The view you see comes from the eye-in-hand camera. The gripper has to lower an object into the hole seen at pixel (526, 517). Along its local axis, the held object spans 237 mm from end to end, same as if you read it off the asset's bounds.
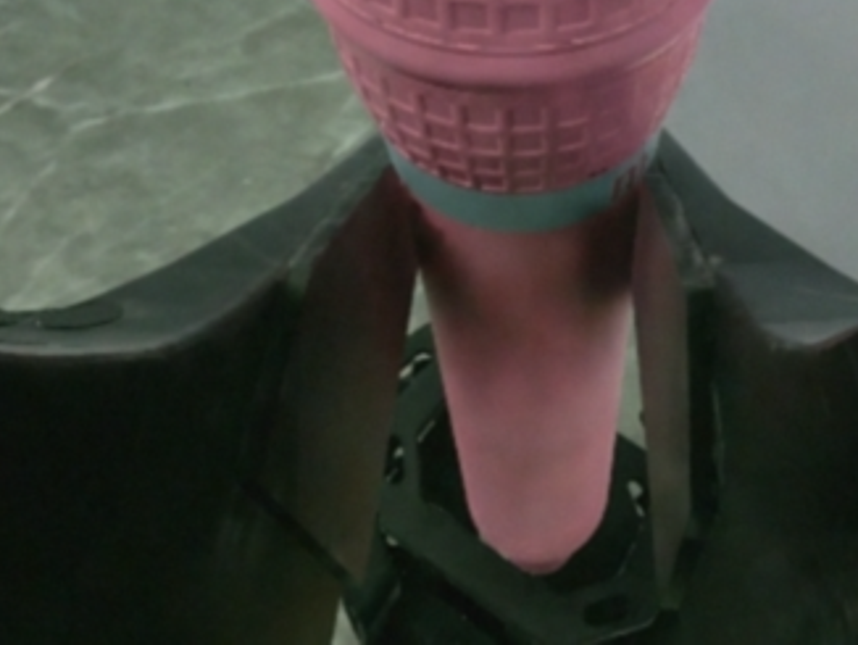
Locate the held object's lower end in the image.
[540, 539]
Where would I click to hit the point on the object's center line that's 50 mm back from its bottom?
[537, 462]
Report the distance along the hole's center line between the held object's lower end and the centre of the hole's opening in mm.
23 mm
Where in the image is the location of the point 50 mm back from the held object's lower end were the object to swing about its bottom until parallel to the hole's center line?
[568, 461]
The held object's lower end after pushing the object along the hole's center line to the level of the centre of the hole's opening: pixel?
[529, 569]
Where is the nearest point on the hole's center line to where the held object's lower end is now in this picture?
[536, 485]
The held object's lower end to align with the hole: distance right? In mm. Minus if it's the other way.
-5
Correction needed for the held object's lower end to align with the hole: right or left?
left
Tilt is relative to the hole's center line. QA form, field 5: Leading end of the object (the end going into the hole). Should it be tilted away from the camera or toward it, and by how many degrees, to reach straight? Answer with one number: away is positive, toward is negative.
-3°
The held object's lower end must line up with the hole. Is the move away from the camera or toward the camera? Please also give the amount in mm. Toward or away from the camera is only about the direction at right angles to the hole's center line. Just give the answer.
away, 12 mm
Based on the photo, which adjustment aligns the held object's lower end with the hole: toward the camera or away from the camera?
away
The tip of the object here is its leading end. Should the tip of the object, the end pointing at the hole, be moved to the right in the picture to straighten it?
No
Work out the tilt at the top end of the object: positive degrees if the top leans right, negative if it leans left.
-7°
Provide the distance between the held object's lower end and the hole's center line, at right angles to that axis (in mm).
13 mm
